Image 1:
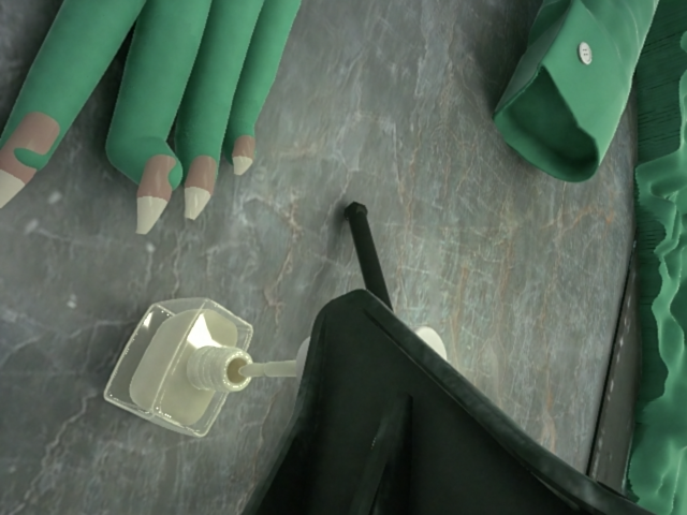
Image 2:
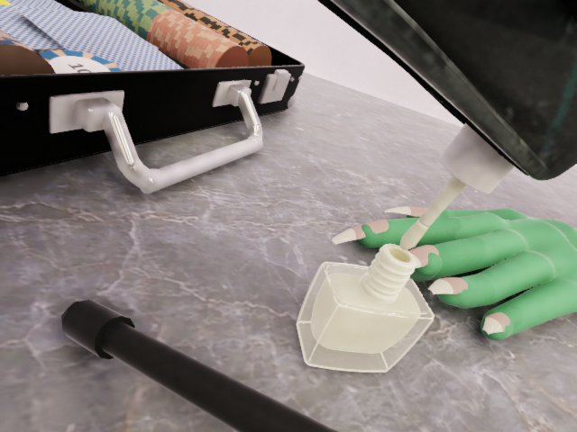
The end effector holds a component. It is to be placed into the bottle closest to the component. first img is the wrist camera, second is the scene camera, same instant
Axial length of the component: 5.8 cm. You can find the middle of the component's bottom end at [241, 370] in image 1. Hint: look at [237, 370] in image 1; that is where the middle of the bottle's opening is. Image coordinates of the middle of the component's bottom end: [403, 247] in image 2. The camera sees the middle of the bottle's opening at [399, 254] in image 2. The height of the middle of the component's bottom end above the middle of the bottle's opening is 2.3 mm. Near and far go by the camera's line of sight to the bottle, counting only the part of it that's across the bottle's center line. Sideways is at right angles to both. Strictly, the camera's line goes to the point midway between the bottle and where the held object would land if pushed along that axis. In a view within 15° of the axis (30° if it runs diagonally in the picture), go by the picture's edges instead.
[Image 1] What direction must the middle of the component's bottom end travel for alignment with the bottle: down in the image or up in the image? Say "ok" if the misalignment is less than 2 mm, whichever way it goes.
ok
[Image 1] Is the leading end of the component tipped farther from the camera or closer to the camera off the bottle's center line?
closer
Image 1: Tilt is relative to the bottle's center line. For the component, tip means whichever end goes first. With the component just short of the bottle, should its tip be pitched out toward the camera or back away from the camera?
Back away from the camera
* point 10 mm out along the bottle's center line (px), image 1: [262, 373]
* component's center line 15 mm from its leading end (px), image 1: [282, 368]
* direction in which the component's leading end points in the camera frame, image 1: [-0.76, 0.13, 0.64]
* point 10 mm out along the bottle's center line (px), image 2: [417, 229]
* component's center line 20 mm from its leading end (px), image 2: [446, 196]
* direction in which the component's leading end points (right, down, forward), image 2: [-0.43, 0.74, 0.51]
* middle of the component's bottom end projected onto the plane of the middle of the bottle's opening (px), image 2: [399, 253]
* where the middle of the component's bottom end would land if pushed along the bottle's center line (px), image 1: [236, 369]
